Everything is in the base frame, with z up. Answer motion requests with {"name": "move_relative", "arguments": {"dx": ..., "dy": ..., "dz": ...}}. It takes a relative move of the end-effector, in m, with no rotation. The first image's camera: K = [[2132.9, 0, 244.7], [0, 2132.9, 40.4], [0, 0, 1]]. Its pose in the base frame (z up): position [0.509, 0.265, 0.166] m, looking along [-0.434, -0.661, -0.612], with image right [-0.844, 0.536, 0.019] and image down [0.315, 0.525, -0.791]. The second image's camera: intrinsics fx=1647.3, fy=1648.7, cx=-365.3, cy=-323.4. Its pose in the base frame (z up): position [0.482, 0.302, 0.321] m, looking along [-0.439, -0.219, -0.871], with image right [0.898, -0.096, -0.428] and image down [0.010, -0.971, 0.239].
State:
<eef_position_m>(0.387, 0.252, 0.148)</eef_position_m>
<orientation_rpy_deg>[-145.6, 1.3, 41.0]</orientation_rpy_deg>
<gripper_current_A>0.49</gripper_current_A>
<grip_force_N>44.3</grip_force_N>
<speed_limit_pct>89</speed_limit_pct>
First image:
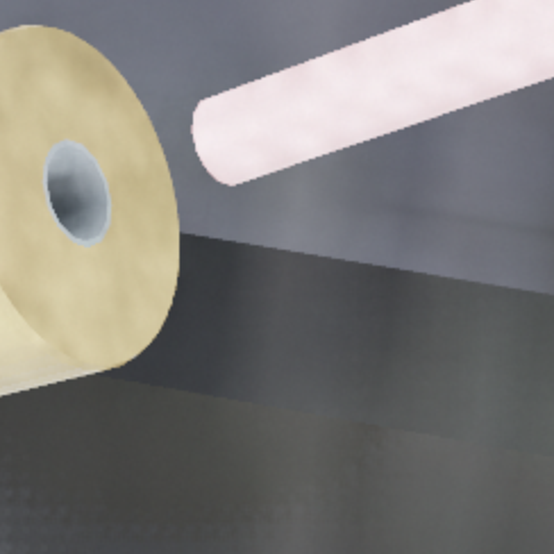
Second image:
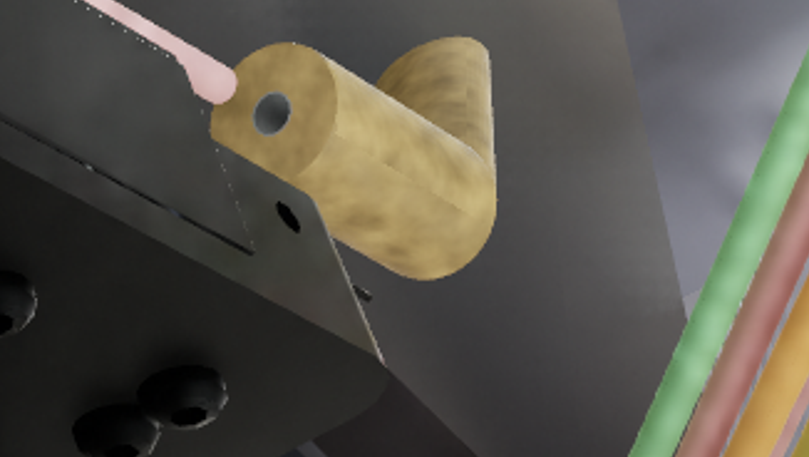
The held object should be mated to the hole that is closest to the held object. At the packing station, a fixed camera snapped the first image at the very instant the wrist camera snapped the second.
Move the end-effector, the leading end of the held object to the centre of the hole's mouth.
{"name": "move_relative", "arguments": {"dx": 0.007, "dy": -0.008, "dz": -0.007}}
